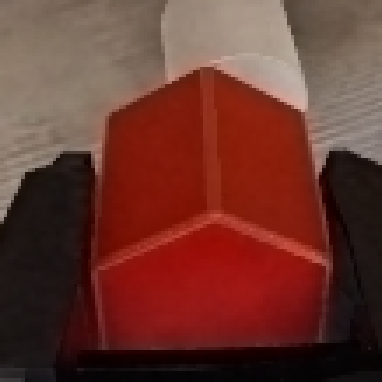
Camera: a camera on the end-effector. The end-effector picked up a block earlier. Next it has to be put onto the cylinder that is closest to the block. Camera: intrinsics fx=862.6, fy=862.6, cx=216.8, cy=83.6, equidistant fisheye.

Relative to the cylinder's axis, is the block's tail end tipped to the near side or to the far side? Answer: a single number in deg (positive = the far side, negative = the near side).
-7
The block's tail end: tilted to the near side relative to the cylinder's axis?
Yes
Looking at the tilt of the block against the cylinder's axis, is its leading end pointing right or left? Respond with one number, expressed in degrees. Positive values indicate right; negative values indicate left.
3
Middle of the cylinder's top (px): (240, 109)
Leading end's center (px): (205, 155)
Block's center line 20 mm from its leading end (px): (209, 227)
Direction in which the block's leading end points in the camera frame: [-0.04, -0.58, 0.81]
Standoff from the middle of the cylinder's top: 10.5 mm
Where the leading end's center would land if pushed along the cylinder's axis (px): (200, 118)
